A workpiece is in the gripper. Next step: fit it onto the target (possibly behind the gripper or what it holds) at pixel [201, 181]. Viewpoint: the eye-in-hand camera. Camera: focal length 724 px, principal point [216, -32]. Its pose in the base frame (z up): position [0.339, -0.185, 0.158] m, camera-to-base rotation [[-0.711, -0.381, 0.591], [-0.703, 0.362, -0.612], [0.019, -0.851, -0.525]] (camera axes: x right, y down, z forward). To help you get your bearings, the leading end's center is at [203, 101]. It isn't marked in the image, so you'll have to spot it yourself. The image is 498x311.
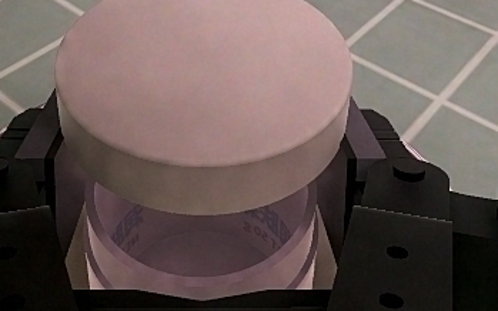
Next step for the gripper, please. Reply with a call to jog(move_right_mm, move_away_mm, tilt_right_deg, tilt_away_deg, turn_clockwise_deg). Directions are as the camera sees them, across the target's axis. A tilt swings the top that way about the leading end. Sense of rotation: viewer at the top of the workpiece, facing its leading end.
jog(-0.3, -3.2, 0, 0, 0)

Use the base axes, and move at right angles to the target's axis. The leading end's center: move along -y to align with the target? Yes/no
no

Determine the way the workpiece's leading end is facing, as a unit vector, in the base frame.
[0.00, 0.00, -1.00]

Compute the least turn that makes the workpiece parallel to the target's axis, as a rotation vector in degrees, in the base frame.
[0, 0, 0]

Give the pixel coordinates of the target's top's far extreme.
[202, 102]

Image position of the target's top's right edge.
[317, 182]

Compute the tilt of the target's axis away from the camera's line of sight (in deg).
42 degrees

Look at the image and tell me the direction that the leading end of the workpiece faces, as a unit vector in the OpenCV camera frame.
[-0.02, 0.85, 0.52]

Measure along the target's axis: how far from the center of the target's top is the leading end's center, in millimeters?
18.1 mm

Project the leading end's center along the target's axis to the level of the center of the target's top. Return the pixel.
[202, 169]

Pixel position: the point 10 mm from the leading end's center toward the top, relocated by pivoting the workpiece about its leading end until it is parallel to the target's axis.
[204, 59]
